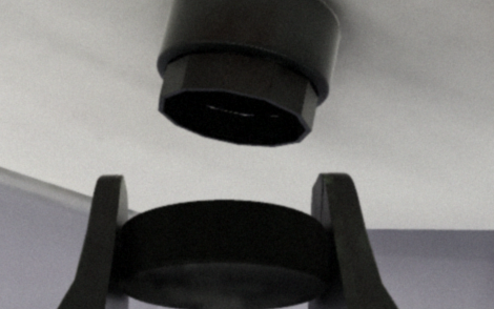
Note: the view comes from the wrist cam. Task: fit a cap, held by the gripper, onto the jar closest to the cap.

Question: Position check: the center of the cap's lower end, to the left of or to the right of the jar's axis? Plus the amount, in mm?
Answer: 3.3 mm right

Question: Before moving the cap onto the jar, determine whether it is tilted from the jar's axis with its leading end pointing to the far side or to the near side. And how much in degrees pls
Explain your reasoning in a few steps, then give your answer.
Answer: If it were straight, the cap would be seen about 82° from end-on
It's seen about 71° from end-on
Its back end leans 82 - 71 = 11° to the near side, so its leading end points to the far side
Answer: 11 degrees to the far side

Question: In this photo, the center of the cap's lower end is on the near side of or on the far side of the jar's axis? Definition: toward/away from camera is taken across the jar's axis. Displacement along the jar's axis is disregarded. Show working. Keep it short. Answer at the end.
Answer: Leading end at (220, 236), jar at (231, 120)
Gap along the axis ≈ 33.5 mm
Pushed straight on, it lands at (248, 103)
Its miss has a component of 19.7 px to the near side
Scale that way ≈ 1.38 px/mm
Offset = 19.7 / 1.38 = 14.3 mm
Answer: Near side

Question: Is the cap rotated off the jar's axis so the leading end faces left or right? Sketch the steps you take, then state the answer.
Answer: Leading end at (220, 236)
10 mm back along its center line: (220, 277)
If it were straight, that would be at (211, 278)
The difference has a component of 8.9 px right
At about 4.38 px/mm, that's 8.9 / 4.38 = 2.0 mm
Its back end leans asin(2.0 / 10) = 12° that way, so its leading end points left
Answer: Left

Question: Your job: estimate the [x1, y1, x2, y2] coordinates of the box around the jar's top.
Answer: [158, 88, 309, 146]

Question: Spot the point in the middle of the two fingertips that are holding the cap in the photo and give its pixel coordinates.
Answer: (218, 205)

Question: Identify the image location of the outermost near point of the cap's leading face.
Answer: (224, 197)

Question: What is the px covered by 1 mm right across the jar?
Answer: 3.8

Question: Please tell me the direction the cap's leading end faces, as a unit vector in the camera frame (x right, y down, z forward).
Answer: [0.04, -0.93, 0.35]
